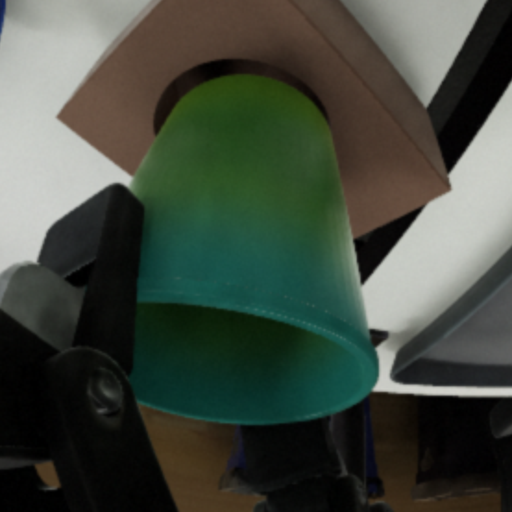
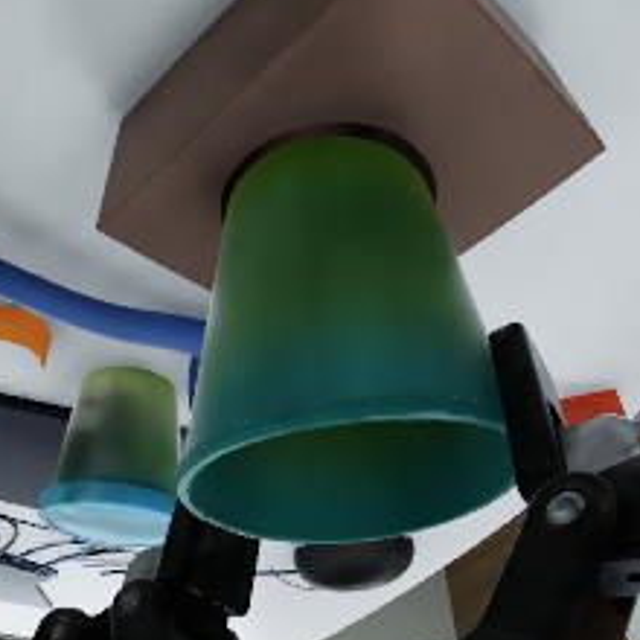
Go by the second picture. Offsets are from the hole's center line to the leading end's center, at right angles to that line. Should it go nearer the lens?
No
